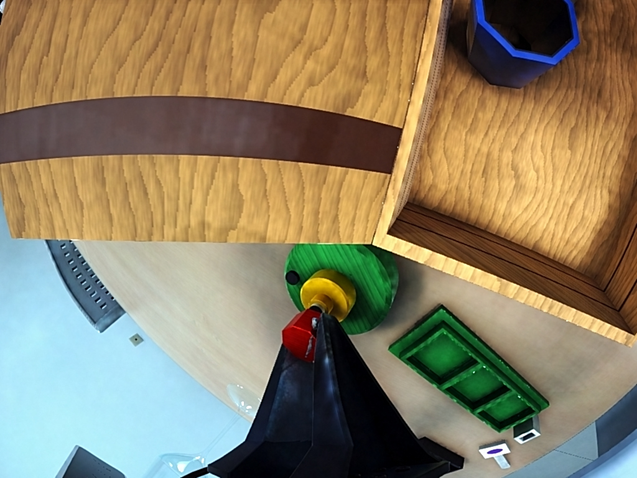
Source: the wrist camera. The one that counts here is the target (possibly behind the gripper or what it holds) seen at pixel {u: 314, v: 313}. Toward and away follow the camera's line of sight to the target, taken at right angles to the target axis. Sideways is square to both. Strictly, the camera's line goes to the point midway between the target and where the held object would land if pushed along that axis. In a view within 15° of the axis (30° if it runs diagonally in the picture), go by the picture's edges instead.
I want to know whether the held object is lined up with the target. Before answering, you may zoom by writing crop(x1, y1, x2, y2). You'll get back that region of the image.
crop(280, 280, 380, 380)
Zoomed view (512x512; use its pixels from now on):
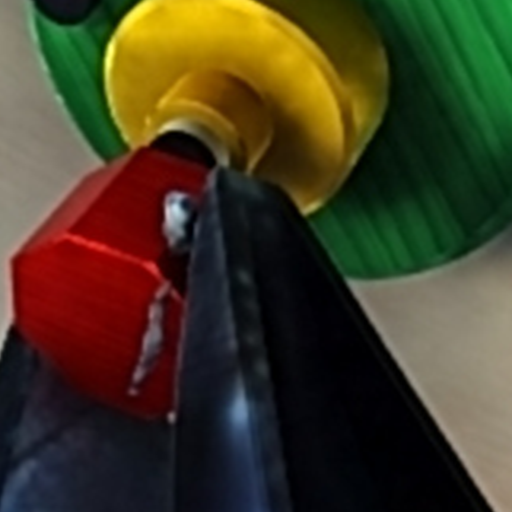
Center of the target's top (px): (177, 170)
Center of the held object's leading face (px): (181, 236)
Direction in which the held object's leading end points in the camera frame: [0.43, -0.35, 0.83]
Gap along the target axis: 10.3 mm
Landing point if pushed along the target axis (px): (226, 178)
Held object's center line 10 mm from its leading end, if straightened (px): (132, 299)
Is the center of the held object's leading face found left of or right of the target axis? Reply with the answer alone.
Right
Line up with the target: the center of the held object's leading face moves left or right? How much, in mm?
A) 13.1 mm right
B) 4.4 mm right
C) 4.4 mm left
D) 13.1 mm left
C
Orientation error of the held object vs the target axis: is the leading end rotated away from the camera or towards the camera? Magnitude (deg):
Towards, 1°
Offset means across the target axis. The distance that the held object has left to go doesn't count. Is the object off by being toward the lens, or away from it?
Toward the lens, 3.4 mm.
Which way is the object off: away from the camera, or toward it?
toward
